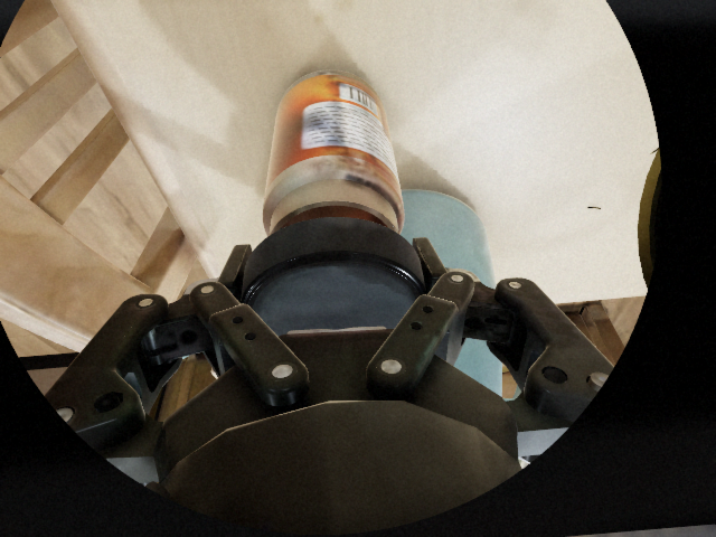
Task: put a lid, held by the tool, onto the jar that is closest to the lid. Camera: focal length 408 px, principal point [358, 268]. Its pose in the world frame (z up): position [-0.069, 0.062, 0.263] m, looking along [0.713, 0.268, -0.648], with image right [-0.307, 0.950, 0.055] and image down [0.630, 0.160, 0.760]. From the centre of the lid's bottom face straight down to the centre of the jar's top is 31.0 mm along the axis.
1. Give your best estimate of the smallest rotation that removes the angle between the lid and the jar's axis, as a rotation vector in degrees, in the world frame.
[1, 0, 0]

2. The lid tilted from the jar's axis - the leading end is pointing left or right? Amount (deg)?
1 degree left

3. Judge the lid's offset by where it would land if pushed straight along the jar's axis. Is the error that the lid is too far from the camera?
No

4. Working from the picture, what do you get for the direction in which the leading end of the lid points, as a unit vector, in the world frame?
[0.00, -0.02, -1.00]

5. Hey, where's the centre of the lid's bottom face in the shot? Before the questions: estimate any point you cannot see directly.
[334, 281]

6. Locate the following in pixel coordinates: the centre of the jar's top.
[335, 251]

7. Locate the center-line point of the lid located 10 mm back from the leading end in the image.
[335, 300]

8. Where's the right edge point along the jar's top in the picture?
[401, 250]

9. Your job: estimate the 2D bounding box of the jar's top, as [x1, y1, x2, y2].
[267, 200, 401, 292]

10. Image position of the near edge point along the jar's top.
[333, 200]

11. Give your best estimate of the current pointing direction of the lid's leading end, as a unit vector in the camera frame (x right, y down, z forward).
[-0.07, -0.76, 0.64]

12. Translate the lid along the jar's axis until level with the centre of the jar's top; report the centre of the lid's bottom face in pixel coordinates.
[333, 230]
